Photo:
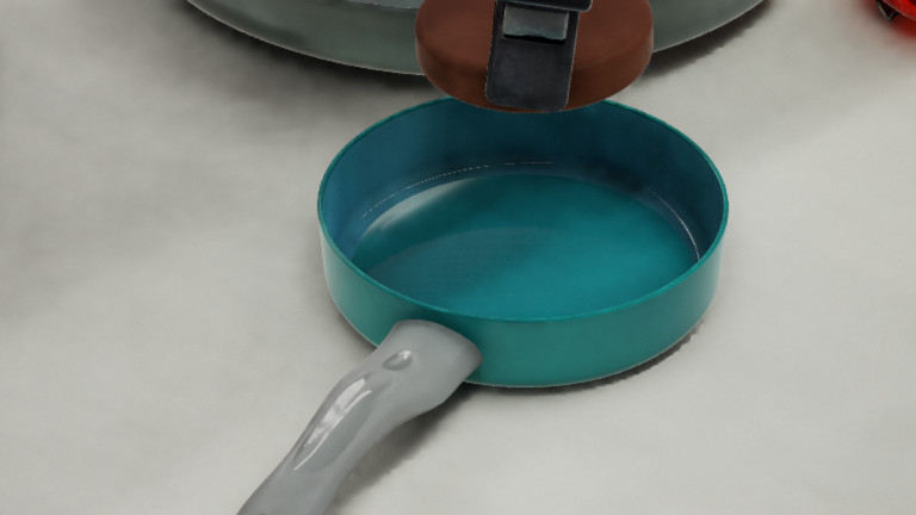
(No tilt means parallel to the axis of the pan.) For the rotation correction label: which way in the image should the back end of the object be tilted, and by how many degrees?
Right, 2°
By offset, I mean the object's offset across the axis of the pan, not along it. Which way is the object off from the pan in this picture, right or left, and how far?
Right, 2.8 mm
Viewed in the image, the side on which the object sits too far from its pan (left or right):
Right
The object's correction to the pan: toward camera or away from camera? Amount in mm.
Toward camera, 24.4 mm.
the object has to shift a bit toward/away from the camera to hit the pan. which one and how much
toward, 24.4 mm
